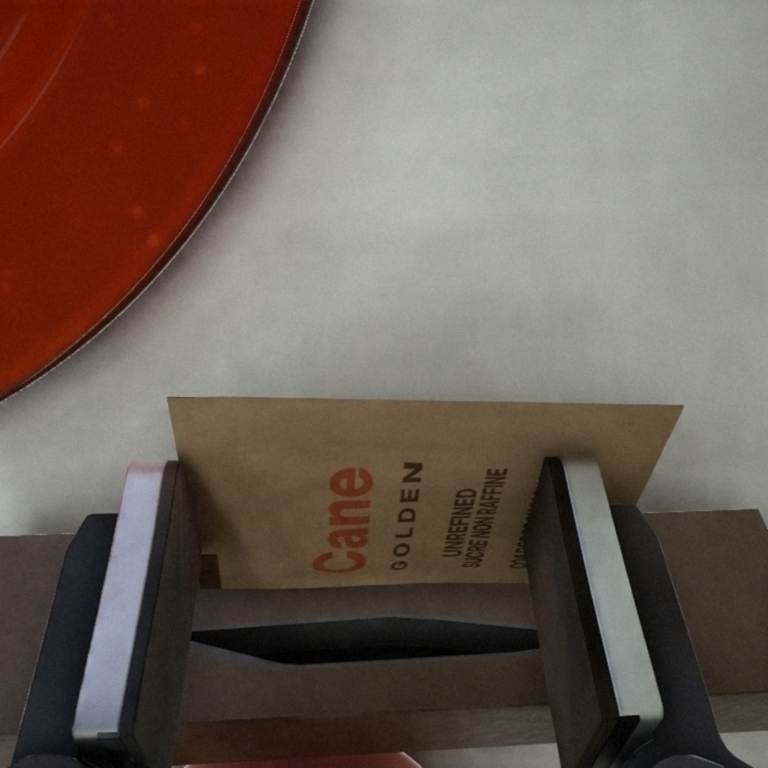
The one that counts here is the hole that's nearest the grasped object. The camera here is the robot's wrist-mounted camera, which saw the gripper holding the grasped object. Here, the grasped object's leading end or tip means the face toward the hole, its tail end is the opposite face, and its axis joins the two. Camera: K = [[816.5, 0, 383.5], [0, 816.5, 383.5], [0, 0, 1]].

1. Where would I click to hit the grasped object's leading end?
(404, 584)

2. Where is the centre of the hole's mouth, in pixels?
(394, 637)

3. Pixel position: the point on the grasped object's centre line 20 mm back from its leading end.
(415, 509)

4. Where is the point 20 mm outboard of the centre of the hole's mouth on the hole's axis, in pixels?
(401, 578)

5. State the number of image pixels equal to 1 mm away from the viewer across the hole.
5.5

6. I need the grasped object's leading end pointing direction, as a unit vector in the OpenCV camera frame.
[-0.06, 0.71, 0.71]

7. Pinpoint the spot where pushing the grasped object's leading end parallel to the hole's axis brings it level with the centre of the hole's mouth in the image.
(399, 624)

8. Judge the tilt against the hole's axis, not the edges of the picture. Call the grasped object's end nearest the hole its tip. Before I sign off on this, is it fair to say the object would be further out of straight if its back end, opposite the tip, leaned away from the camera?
Yes

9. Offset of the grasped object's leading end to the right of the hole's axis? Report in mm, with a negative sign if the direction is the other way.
0.5

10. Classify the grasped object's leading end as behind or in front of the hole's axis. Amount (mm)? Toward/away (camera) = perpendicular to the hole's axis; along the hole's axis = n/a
2.4 mm behind
